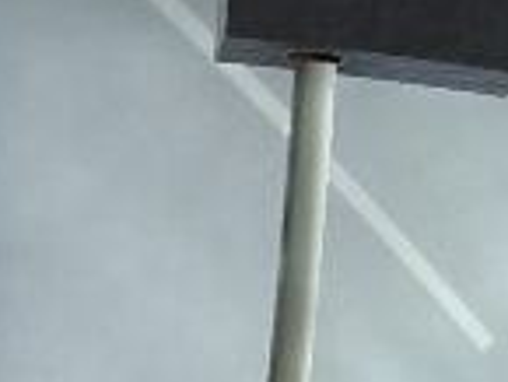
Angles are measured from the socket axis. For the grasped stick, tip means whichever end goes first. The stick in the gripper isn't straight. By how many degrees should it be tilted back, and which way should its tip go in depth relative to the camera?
13.7°, tip away from the camera

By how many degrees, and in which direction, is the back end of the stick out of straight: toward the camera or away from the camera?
13.7°, away from the camera
